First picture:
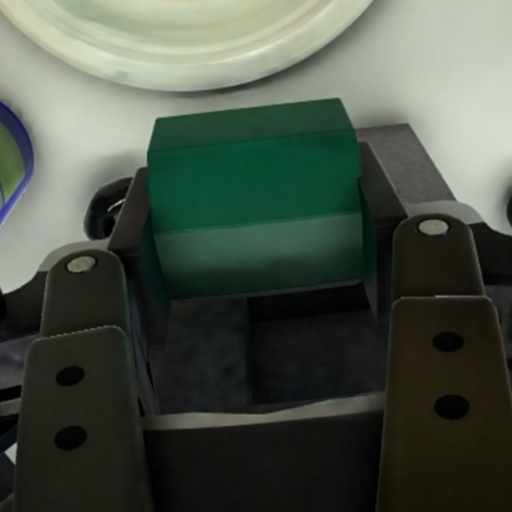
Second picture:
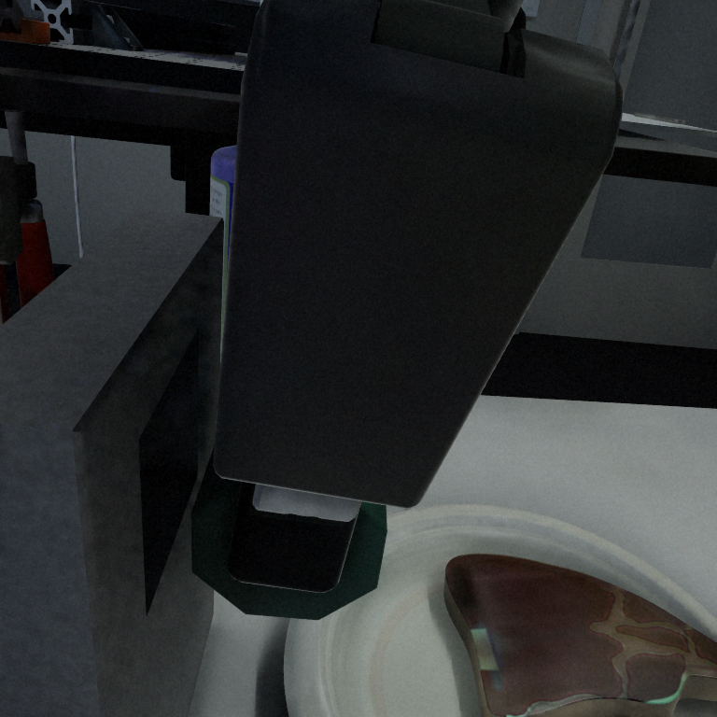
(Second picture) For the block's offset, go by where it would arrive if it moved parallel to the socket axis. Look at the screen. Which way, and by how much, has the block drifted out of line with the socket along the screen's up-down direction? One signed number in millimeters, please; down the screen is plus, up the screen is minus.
+3.0 mm
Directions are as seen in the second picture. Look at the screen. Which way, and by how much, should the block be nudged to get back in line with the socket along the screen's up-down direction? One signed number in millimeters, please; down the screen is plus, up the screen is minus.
-3.0 mm
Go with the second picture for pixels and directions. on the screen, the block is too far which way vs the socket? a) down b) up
a
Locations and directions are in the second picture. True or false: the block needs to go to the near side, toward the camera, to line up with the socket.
True
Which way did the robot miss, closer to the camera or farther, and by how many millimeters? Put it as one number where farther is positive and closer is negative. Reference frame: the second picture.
+21.0 mm
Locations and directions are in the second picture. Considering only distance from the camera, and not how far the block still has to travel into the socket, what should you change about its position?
Move it closer to the camera
